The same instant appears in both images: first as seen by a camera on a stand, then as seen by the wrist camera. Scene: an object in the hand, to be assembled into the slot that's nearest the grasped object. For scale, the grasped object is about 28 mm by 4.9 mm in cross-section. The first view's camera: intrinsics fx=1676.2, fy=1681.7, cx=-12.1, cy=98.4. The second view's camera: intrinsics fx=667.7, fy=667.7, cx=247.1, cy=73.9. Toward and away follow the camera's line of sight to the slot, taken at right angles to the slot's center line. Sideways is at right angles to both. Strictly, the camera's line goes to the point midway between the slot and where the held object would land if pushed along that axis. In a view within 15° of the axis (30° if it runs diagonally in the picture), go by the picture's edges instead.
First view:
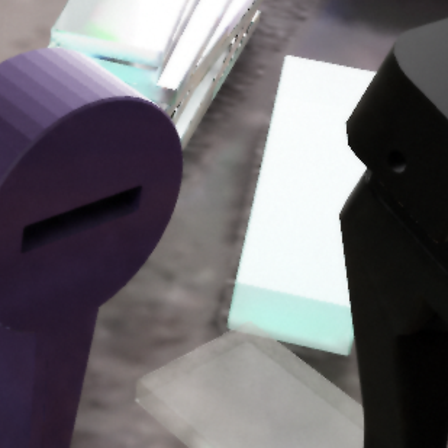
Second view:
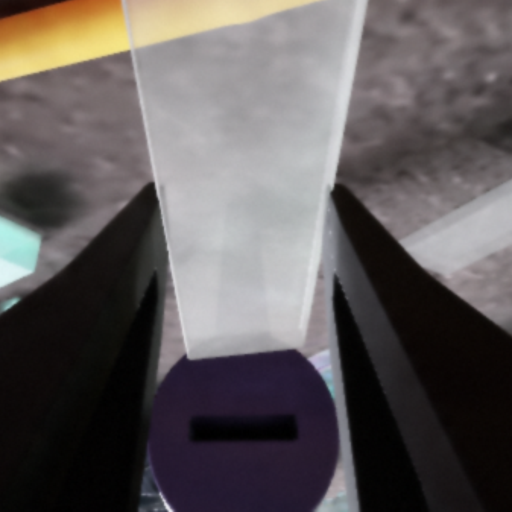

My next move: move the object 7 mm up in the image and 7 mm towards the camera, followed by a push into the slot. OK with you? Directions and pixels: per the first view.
Not yet. Roll the object 5° clockwise, as seen from its tail end. Then make that move, and guide it straight in.
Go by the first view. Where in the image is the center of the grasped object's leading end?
[192, 358]
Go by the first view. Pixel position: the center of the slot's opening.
[82, 218]
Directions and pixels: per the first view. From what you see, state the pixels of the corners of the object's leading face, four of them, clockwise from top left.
[134, 379], [250, 318], [247, 338], [133, 400]
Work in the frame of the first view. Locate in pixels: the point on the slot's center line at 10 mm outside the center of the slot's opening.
[115, 245]
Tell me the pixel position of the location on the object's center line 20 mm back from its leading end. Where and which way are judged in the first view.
[270, 422]
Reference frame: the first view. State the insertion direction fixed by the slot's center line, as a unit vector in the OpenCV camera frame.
[-0.59, -0.45, 0.67]
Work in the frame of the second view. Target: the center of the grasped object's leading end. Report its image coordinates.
[245, 344]
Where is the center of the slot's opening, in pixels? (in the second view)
[243, 427]
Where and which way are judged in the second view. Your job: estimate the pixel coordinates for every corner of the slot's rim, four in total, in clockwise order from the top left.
[189, 416], [296, 414], [298, 439], [188, 441]
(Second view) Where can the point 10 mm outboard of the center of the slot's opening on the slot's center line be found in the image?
[243, 417]
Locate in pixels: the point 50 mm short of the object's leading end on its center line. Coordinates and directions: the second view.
[245, 246]
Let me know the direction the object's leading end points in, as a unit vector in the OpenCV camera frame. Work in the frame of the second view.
[0.00, 0.66, 0.75]
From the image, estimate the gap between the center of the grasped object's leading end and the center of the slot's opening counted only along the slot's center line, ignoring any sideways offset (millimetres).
34 mm
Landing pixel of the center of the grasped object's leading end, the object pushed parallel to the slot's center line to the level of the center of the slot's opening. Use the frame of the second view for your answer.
[244, 389]
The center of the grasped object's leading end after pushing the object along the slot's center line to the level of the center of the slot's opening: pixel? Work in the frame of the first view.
[75, 260]
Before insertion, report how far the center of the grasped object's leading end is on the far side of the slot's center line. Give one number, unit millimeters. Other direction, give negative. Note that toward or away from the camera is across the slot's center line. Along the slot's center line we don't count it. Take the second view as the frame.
10
